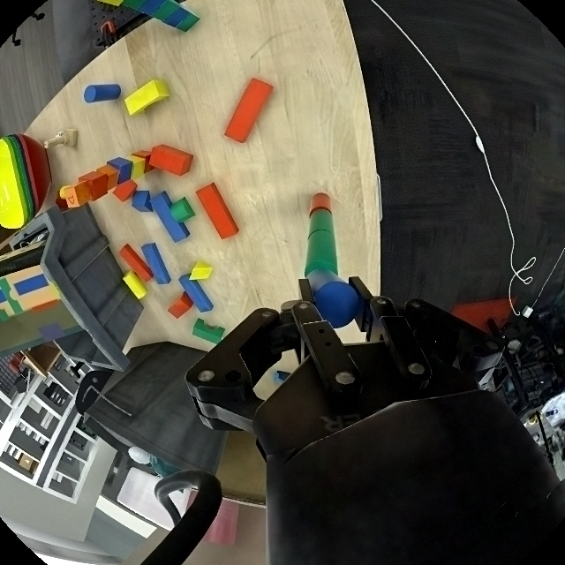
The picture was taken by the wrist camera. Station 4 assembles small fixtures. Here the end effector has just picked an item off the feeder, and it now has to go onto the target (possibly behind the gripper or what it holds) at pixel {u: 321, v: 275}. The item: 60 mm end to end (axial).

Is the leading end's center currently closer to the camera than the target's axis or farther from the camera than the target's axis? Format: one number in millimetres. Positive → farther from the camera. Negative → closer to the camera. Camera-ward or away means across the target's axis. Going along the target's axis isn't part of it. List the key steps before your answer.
Leading end at [321, 286], target at [321, 275]
Gap along the axis ≈ 15.3 mm
Pushed straight on, it lands at [321, 275]
Its miss has a component of 0.2 px farther from the camera
Scale that way ≈ 0.94 px/mm
Offset = 0.2 / 0.94 = 0.2 mm
Answer: 0.2
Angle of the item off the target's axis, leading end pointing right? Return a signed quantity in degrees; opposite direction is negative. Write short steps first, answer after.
Leading end at [321, 286]
50 mm back along its center line: [333, 301]
If it were straight, that would be at [319, 331]
The difference has a component of 12.0 px right
At about 1.53 px/mm, that's 12.0 / 1.53 = 7.8 mm
Its rear end leans asin(7.8 / 50) = 9° that way, so its leading end points left
Answer: -9
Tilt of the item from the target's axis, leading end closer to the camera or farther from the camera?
farther
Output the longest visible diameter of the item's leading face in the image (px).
36 px
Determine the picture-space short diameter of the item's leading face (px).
34 px
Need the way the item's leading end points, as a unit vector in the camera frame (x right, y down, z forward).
[0.00, -0.18, 0.98]
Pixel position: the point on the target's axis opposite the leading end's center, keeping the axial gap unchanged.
[320, 285]
